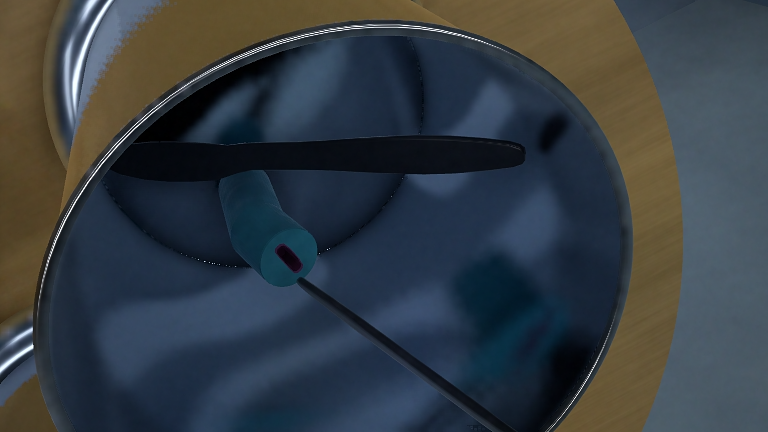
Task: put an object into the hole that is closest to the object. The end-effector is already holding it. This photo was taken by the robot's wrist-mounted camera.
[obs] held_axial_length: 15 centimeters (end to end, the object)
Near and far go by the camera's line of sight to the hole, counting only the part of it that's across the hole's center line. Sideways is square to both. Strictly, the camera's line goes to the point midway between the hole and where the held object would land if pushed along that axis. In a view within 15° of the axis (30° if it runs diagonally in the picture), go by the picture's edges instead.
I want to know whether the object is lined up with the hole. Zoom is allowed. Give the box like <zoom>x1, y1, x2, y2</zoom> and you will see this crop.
<zoom>250, 240, 410, 400</zoom>
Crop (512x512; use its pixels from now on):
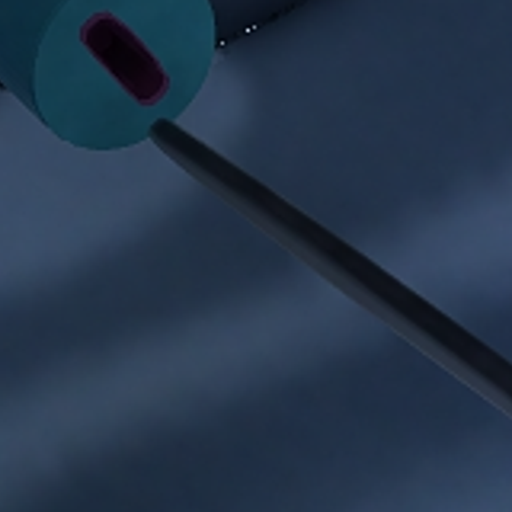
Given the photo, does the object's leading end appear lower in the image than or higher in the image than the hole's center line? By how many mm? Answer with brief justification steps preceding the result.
Leading end at (166, 136), hole at (126, 58)
Gap along the axis ≈ 10.3 mm
Pushed straight in, it lands at (116, 90)
Its miss has a component of 30.7 px down in the image
Scale that way ≈ 10.14 px/mm
Offset = 30.7 / 10.14 = 3.0 mm
Answer: lower, 3.0 mm
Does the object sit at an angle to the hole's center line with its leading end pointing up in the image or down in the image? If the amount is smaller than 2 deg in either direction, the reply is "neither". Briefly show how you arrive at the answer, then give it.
Leading end at (166, 136)
50 mm back along its center line: (481, 366)
If it were straight, that would be at (460, 405)
The difference has a component of 42.8 px up in the image
At about 12.42 px/mm, that's 42.8 / 12.42 = 3.4 mm
Its back end leans asin(3.4 / 50) = 4° that way, so its leading end points down in the image
Answer: down
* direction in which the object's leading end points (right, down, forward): [-0.59, -0.31, 0.74]
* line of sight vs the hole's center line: 39 deg
